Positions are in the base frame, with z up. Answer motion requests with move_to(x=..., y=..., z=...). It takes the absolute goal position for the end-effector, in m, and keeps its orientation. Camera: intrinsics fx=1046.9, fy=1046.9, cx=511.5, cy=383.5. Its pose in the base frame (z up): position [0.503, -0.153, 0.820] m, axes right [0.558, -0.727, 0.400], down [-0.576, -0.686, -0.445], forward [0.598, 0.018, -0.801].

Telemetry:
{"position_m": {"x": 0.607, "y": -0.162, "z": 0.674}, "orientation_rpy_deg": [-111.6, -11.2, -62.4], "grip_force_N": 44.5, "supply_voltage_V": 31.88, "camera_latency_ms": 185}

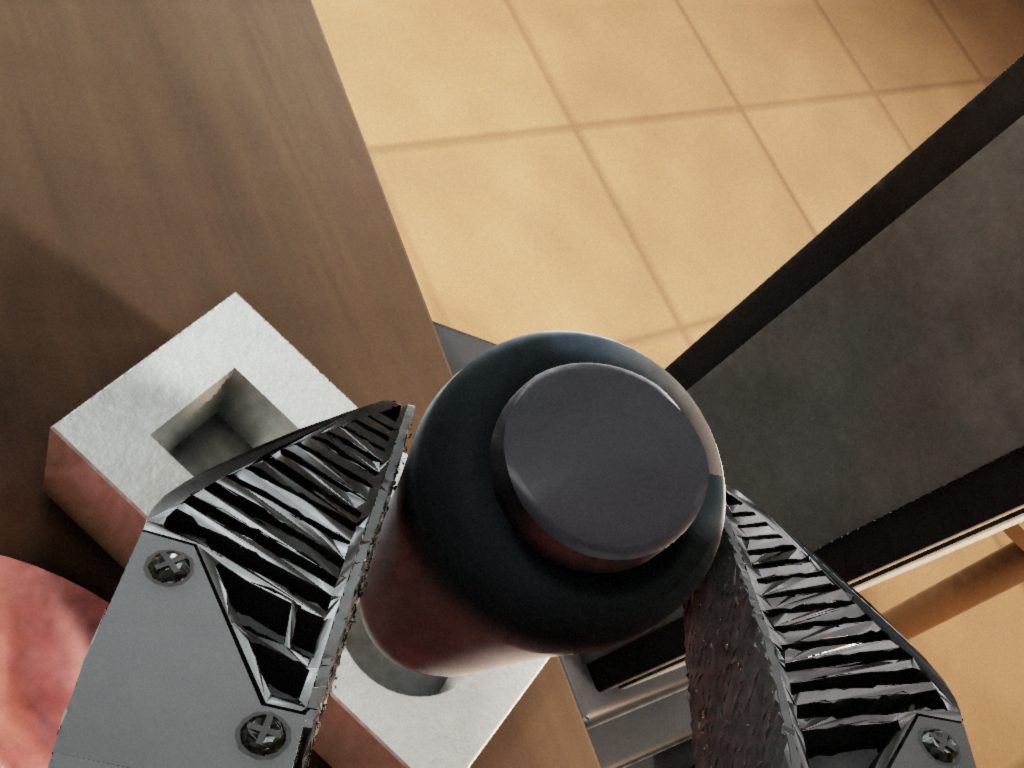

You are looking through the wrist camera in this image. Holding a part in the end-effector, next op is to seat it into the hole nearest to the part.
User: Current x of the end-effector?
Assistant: 0.607
